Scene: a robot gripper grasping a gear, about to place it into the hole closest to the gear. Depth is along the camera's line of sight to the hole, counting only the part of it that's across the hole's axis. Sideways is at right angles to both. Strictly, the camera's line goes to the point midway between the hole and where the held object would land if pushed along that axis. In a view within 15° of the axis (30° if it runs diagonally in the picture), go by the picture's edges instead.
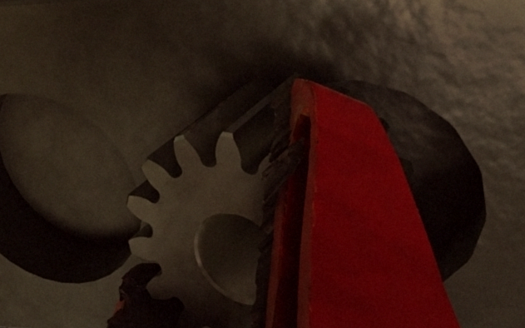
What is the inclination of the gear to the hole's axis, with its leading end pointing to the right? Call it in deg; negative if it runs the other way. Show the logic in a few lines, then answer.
Leading end at [307, 181]
20 mm back along its center line: [254, 241]
If it were straight, that would be at [269, 246]
The difference has a component of 15.5 px to the left
At about 6.3 px/mm, that's 15.5 / 6.3 = 2.5 mm
Its rear end leans asin(2.5 / 20) = 7° that way, so its leading end points to the right
Answer: 7
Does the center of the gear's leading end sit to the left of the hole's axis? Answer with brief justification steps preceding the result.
Leading end at [307, 181], hole at [362, 193]
Gap along the axis ≈ 4.1 mm
Pushed straight in, it lands at [314, 170]
Its miss has a component of 52.9 px to the left
Scale that way ≈ 5.46 px/mm
Offset = 52.9 / 5.46 = 9.7 mm
Answer: yes
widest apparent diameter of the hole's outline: 246 px
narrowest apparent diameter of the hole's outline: 205 px
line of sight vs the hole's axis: 35°
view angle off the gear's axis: 39°
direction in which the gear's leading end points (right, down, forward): [0.39, -0.28, 0.87]
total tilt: 7°
